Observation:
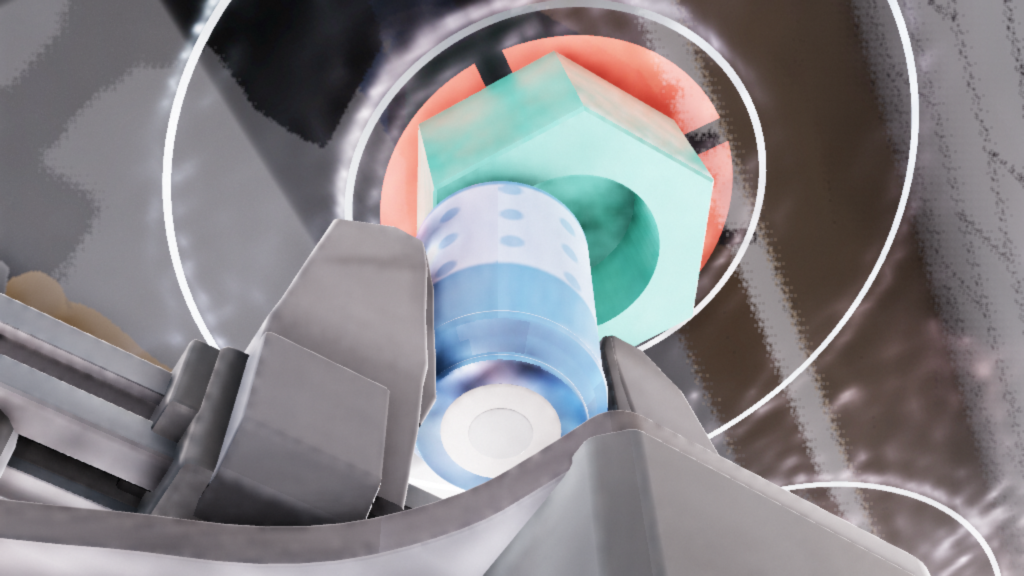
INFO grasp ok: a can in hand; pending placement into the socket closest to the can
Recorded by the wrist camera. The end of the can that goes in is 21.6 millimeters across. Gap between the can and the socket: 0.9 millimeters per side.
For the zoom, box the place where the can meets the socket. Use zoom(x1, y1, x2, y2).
zoom(310, 0, 820, 510)
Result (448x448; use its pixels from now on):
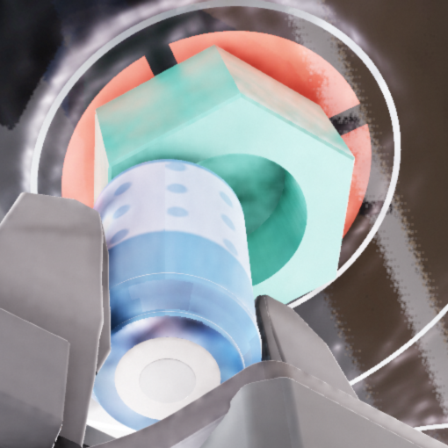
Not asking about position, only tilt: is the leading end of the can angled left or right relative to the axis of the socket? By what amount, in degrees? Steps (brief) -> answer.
Leading end at (167, 224)
30 mm back along its center line: (167, 355)
If it were straight, that would be at (207, 351)
The difference has a component of 38.4 px left
At about 8.5 px/mm, that's 38.4 / 8.5 = 4.5 mm
Its rear end leans asin(4.5 / 30) = 9° that way, so its leading end points right
Answer: right, 9°
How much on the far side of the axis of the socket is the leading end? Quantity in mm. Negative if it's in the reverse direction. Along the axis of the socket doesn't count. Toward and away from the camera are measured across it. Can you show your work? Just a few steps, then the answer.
Leading end at (167, 224), socket at (229, 225)
Gap along the axis ≈ 2.7 mm
Pushed straight in, it lands at (164, 214)
Its miss has a component of 32.1 px towards the camera
Scale that way ≈ 5.88 px/mm
Offset = 32.1 / 5.88 = 5.5 mm
Answer: -5.5
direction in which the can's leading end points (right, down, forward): [-0.01, -0.54, 0.84]
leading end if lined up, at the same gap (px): (232, 235)
